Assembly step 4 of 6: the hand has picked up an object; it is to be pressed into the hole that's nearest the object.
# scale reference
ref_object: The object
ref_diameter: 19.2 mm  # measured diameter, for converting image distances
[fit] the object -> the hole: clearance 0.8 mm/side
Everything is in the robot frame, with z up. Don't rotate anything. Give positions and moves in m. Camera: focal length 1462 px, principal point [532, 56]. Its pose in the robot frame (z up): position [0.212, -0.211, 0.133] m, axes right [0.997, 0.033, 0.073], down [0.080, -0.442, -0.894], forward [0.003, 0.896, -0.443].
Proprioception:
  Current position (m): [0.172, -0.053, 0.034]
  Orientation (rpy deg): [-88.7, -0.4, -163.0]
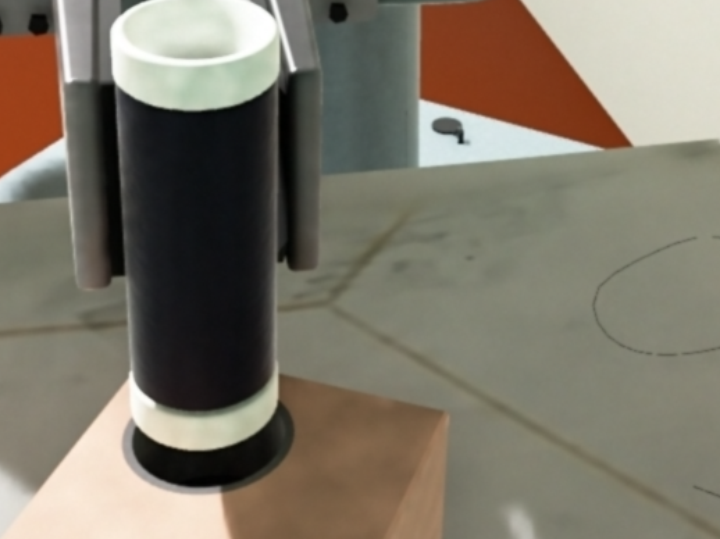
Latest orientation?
[-88.7, -0.4, -163.0]

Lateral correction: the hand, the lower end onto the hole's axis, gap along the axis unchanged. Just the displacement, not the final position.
[0.000, 0.002, 0.000]
